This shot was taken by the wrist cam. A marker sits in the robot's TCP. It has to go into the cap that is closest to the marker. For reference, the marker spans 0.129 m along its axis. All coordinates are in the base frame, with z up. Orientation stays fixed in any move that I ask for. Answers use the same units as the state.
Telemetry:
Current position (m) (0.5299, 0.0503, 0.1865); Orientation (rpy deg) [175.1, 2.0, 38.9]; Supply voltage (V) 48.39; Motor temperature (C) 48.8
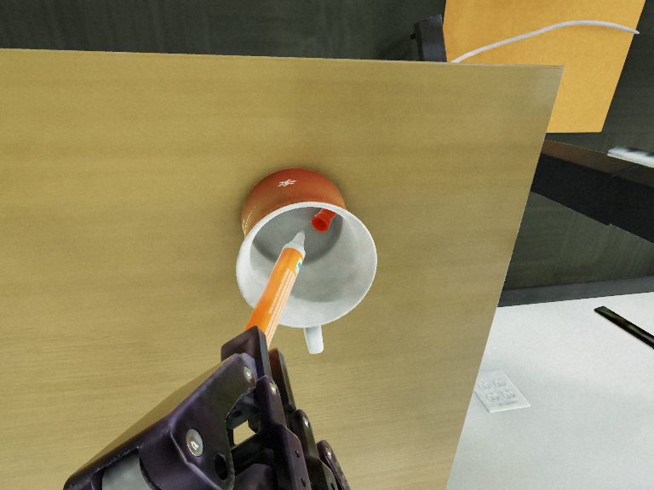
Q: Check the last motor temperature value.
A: 48.8 C

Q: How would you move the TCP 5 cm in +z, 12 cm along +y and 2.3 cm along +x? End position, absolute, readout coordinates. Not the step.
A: (0.5529, 0.1703, 0.2365)
